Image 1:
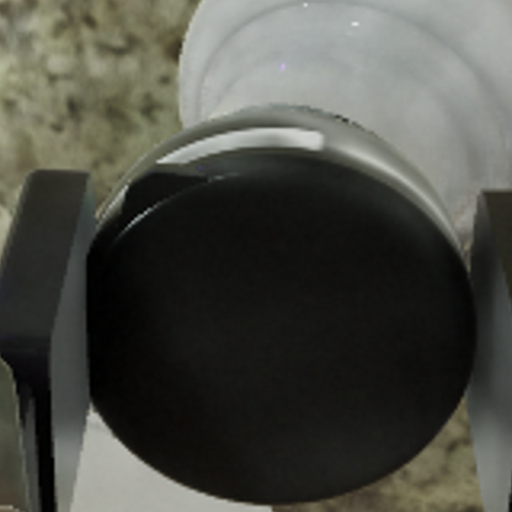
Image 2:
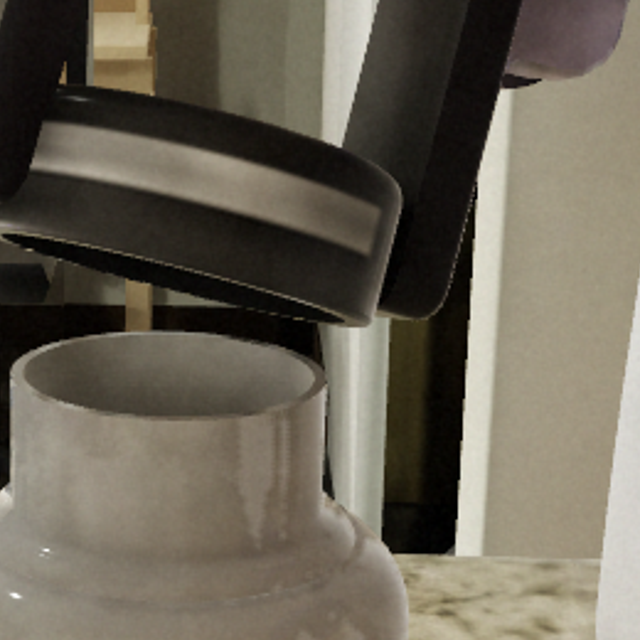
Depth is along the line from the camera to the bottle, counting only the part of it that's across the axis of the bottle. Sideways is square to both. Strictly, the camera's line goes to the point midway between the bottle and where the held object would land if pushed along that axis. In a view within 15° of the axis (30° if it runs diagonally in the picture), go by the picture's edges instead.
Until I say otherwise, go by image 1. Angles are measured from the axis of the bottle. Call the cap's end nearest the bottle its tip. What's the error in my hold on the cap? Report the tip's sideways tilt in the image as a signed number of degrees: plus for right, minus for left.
-12°

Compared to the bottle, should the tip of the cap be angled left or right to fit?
Right.

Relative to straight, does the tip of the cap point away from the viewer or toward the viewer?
away

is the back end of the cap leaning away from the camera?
no
